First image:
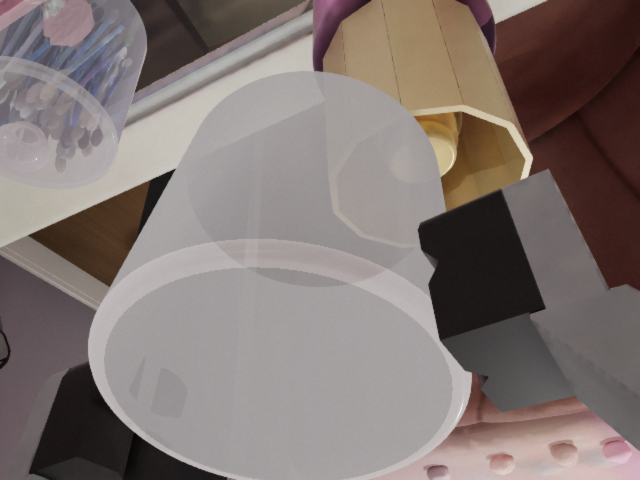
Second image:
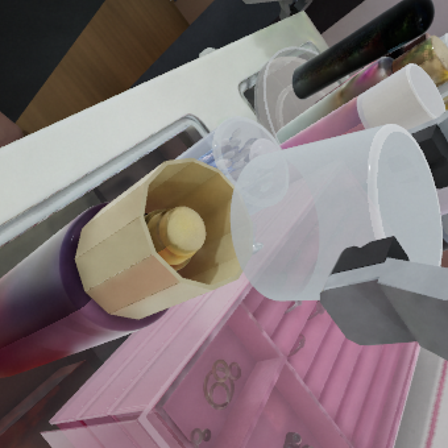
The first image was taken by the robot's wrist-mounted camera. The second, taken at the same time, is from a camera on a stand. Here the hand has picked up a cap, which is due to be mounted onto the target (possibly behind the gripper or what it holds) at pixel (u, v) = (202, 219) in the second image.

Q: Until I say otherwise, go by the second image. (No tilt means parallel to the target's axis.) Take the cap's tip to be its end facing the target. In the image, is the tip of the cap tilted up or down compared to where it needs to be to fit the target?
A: up
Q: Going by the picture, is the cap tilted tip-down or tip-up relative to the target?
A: tip-up
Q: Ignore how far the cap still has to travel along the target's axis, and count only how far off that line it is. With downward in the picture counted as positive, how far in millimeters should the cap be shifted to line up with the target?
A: -12.9 mm
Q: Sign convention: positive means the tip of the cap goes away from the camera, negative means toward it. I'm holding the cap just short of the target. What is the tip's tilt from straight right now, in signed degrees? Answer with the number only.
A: -2
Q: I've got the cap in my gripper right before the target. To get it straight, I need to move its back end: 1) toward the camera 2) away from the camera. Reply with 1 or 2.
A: 1
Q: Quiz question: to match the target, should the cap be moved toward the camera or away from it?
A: Toward it
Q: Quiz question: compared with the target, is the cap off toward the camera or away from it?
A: Away from it
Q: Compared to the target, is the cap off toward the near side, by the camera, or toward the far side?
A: Toward the far side, 22.5 mm.
